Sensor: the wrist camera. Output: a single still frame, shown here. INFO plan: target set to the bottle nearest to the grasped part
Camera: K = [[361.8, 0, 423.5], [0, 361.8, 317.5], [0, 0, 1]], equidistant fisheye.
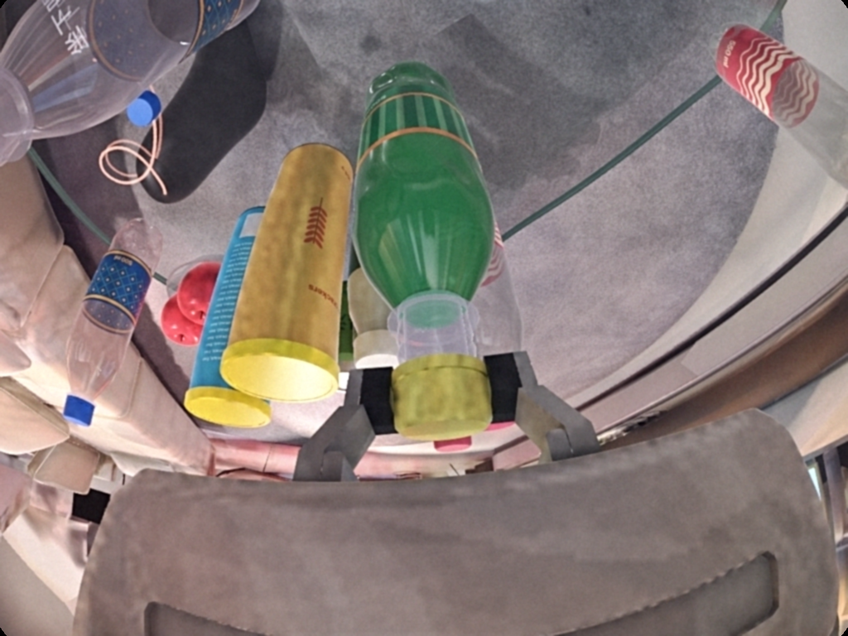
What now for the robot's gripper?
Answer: It's lined up and straight, so slide it straight on.
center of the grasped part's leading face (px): (439, 373)
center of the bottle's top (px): (438, 367)
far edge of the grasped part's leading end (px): (440, 389)
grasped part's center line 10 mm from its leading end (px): (441, 402)
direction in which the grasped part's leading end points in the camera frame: [-0.07, -0.85, 0.52]
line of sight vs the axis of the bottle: 66°
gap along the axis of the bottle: 2.8 mm
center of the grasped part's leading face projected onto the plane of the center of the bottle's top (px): (438, 366)
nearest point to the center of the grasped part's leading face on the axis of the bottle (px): (438, 375)
